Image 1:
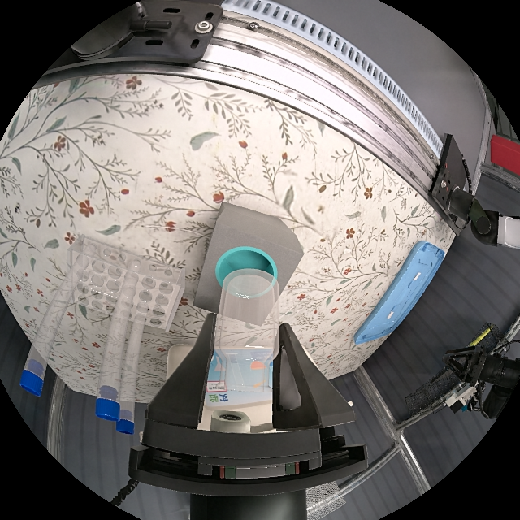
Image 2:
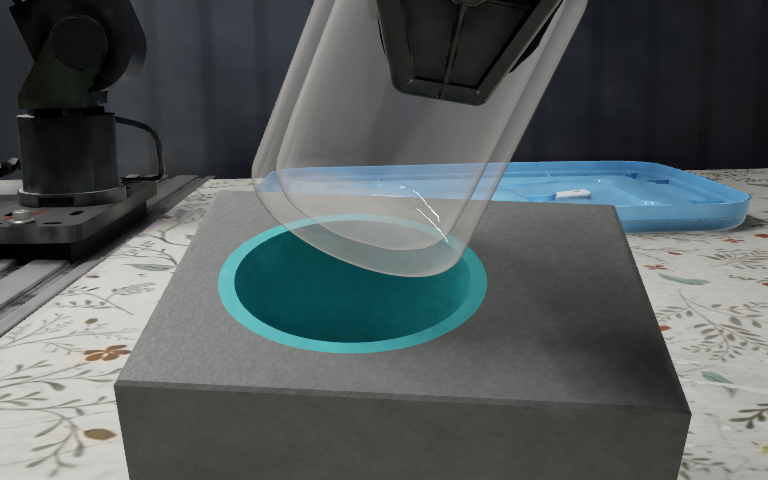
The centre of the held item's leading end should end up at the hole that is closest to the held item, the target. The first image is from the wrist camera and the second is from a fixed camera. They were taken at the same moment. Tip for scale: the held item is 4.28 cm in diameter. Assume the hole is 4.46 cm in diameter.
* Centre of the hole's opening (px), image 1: (246, 274)
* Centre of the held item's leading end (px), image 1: (251, 281)
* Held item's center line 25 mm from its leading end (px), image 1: (249, 311)
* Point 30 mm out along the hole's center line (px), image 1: (243, 299)
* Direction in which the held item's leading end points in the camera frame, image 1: [0.04, -0.79, 0.61]
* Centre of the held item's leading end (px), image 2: (351, 224)
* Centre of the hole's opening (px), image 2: (353, 274)
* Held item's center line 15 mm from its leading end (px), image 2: (382, 155)
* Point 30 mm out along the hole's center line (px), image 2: (352, 125)
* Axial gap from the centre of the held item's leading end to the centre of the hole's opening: 8.1 mm
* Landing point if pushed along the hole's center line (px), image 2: (352, 262)
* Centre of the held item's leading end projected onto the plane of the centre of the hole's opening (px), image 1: (251, 275)

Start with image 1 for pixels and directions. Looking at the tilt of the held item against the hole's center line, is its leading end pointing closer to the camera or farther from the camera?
Closer

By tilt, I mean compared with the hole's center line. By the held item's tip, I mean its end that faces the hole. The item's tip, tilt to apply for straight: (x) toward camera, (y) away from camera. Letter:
y

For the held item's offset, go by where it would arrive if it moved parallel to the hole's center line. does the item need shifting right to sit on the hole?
no

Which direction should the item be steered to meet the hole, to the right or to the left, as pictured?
It should be steered to the left.

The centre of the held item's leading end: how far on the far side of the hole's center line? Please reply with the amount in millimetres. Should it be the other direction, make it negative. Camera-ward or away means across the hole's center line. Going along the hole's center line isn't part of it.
0.6

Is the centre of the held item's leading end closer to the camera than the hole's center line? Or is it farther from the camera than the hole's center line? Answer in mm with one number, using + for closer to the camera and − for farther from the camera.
-0.6

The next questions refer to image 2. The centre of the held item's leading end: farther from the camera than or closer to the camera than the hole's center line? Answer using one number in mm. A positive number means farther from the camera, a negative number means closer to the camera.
4.7

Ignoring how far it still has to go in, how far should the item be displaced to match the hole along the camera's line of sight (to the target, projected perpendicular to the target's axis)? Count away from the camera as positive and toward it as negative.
-4.7 mm
